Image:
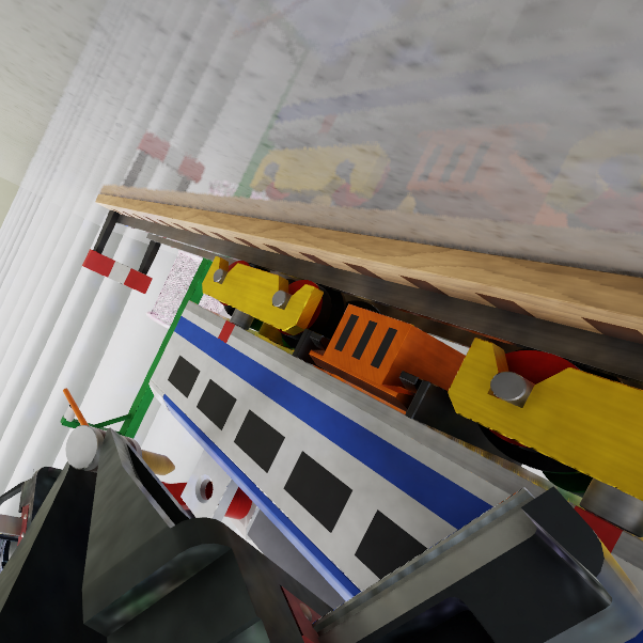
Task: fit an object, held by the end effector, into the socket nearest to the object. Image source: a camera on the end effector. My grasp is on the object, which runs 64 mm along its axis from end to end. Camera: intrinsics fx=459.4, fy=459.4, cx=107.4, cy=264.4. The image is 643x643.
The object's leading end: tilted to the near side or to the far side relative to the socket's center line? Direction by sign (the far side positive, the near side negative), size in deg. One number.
23
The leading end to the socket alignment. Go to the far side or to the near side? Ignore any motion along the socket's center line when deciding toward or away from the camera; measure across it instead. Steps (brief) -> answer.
Leading end at x=171, y=467, socket at x=204, y=489
Gap along the axis ≈ 18.1 mm
Pushed straight in, it lands at x=203, y=476
Its miss has a component of 3.0 px to the far side
Scale that way ≈ 1.57 px/mm
Offset = 3.0 / 1.57 = 1.9 mm
=> near side
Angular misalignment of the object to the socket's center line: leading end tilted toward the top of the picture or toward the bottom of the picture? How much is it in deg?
up, 2°
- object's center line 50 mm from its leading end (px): x=104, y=452
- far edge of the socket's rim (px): x=196, y=486
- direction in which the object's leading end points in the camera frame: [0.58, 0.42, 0.70]
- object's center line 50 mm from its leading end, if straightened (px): x=72, y=437
